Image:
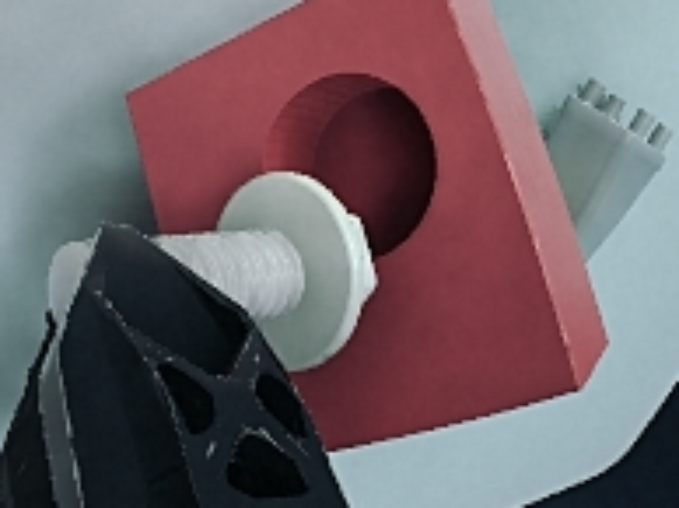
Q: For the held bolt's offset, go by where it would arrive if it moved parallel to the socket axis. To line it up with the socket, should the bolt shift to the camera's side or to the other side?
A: the camera's side

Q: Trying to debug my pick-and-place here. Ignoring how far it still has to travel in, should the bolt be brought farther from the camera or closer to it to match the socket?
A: Closer

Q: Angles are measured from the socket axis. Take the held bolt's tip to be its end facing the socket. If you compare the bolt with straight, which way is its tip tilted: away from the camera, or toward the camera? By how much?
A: Toward the camera, 15 degrees

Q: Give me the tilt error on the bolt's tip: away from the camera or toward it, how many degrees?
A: Toward the camera, 15°

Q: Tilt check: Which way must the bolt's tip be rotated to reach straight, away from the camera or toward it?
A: The tip must be rotated 15° away from the camera.

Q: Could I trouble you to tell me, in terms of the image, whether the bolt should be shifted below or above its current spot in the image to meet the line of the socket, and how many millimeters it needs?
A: Above, 17.9 mm

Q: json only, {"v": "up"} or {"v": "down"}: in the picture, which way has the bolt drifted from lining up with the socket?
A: {"v": "down"}

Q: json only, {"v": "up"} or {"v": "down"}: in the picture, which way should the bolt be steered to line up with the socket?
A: {"v": "up"}
